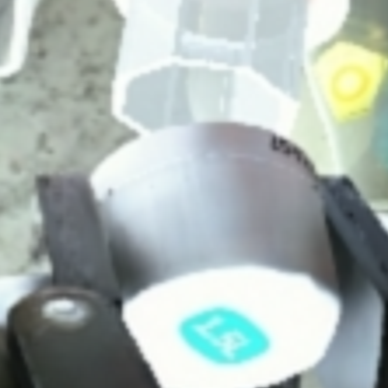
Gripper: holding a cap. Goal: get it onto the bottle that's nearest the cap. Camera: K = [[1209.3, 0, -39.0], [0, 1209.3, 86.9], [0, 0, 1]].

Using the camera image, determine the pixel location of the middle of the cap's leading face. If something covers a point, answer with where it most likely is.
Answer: [199, 196]
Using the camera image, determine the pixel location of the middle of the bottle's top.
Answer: [201, 109]
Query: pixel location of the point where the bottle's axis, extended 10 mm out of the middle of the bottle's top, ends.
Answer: [192, 174]
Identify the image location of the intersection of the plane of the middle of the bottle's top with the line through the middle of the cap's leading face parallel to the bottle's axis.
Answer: [207, 138]
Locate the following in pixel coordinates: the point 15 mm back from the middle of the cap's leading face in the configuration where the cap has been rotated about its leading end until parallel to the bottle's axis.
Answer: [185, 299]
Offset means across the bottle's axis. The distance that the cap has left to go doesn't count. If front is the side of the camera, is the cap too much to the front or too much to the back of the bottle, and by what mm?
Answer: Too much to the back, 7.6 mm.
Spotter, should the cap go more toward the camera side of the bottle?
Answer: Yes
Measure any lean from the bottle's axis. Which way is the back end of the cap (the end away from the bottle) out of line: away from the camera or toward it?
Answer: Toward it
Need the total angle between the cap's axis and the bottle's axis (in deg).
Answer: 18
